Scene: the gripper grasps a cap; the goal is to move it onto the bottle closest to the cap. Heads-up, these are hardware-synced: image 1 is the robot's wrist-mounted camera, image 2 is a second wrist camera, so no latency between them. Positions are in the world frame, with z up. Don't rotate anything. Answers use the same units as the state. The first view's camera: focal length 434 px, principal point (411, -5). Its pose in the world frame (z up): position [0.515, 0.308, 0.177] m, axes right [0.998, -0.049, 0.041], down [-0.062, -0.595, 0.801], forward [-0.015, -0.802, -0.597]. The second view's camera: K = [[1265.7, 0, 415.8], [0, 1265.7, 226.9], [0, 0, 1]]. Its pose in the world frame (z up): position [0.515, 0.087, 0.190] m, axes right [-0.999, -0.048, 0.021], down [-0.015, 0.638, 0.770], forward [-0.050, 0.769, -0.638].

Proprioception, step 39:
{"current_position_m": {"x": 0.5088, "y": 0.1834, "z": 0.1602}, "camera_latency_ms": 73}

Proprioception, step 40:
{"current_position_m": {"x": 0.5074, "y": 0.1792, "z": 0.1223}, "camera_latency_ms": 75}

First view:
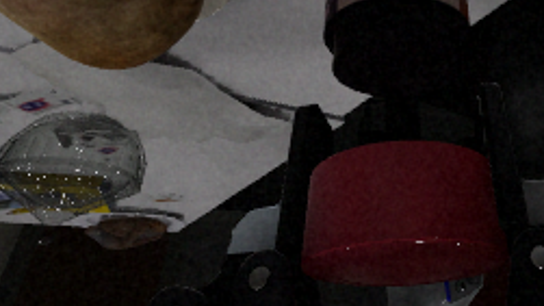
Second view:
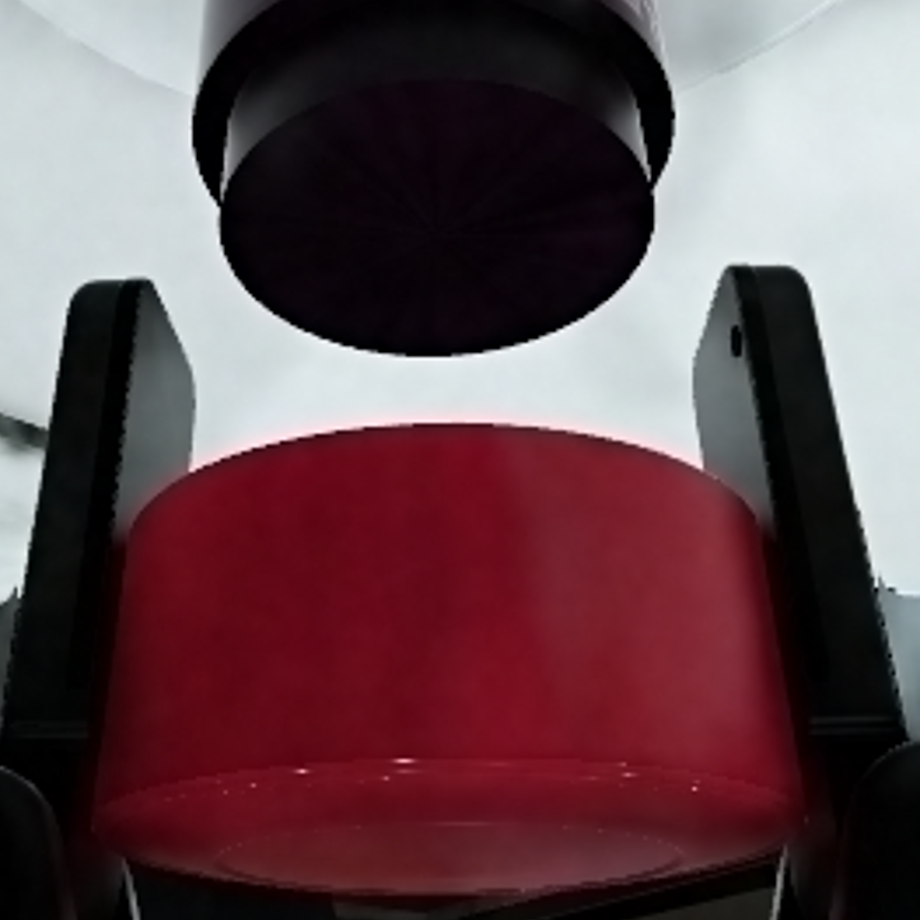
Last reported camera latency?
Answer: 75 ms
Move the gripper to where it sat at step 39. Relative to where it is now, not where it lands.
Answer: {"x": 0.0014, "y": 0.0042, "z": 0.0379}
